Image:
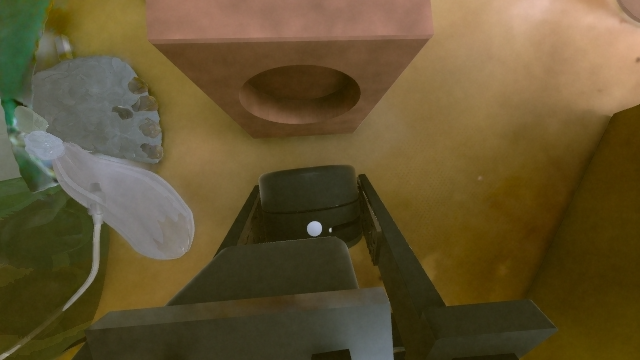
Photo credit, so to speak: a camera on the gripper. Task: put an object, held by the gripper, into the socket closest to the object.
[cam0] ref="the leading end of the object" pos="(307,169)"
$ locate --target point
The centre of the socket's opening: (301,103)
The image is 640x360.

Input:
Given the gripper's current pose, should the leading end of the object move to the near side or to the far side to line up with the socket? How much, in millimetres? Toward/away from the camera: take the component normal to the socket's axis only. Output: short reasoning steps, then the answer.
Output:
Leading end at (307,169), socket at (301,103)
Gap along the axis ≈ 30.0 mm
Pushed straight in, it lands at (303,119)
Its miss has a component of 15.6 px to the far side
Scale that way ≈ 0.77 px/mm
Offset = 15.6 / 0.77 = 20.3 mm
=> Near side, 20.3 mm

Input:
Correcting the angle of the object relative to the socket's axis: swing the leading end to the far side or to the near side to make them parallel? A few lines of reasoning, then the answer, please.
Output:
If it were straight, the object would be seen about 84° from end-on
It's seen about 88° from end-on
Its tail end leans 88 - 84 = 4° to the far side, so its leading end points to the near side
=> Far side

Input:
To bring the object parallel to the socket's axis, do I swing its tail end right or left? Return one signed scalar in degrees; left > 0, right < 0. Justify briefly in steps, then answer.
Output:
Leading end at (307,169)
30 mm back along its center line: (312,219)
If it were straight, that would be at (310,220)
The difference has a component of 2.1 px right
At about 1.71 px/mm, that's 2.1 / 1.71 = 1.2 mm
Its tail end leans asin(1.2 / 30) = 2° that way, so its leading end points left
=> 2
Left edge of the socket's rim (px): (242,105)
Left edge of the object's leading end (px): (261,174)
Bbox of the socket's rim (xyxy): [239, 64, 360, 123]
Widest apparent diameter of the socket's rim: 122 px
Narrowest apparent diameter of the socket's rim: 59 px
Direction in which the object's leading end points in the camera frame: [-0.11, -0.99, -0.03]
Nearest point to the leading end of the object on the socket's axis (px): (306,164)
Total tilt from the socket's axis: 5°
